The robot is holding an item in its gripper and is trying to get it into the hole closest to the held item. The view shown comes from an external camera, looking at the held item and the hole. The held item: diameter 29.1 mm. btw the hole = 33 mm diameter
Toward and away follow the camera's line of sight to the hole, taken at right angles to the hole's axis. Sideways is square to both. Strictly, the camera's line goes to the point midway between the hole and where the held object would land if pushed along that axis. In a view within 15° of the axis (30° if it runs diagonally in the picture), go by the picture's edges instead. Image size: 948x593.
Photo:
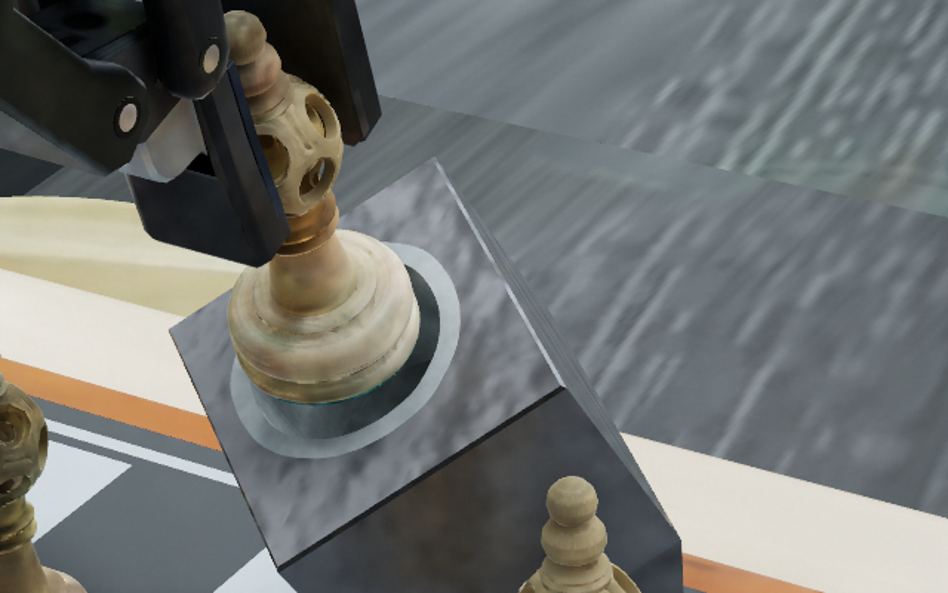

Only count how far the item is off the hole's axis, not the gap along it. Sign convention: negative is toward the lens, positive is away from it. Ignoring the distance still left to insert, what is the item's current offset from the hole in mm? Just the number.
-1.4

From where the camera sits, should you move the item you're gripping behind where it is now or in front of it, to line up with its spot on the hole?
Behind

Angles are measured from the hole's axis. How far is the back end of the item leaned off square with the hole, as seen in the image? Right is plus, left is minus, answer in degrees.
15°

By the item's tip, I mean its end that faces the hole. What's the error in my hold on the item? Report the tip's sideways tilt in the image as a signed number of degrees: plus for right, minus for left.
-15°
